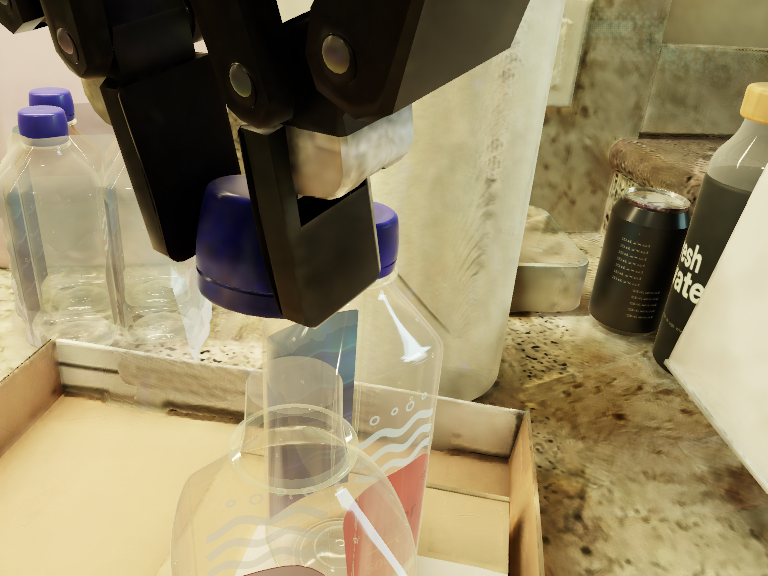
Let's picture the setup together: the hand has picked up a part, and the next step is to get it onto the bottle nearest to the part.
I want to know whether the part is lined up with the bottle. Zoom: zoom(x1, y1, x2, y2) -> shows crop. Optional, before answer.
zoom(130, 130, 470, 470)
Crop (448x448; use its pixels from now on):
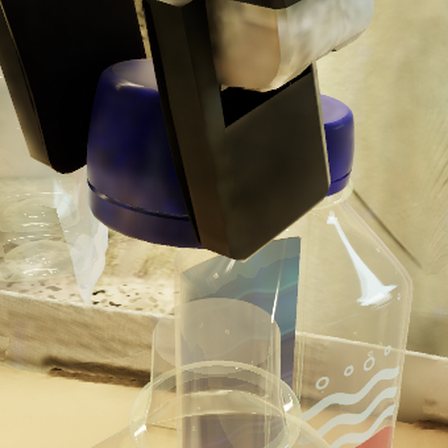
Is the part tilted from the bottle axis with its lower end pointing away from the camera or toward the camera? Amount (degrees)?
toward, 8°
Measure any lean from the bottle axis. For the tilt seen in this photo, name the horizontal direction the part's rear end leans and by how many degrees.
Right, 6°
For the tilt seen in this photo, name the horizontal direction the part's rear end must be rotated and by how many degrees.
Left, 6°
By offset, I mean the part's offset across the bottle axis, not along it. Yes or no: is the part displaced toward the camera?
Yes
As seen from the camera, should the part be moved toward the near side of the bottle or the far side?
far
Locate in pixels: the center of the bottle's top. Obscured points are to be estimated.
(217,333)
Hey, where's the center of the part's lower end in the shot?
(185,213)
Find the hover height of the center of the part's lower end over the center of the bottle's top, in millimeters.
27.1 mm
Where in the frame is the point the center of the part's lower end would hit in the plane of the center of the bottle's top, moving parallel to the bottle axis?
(186,352)
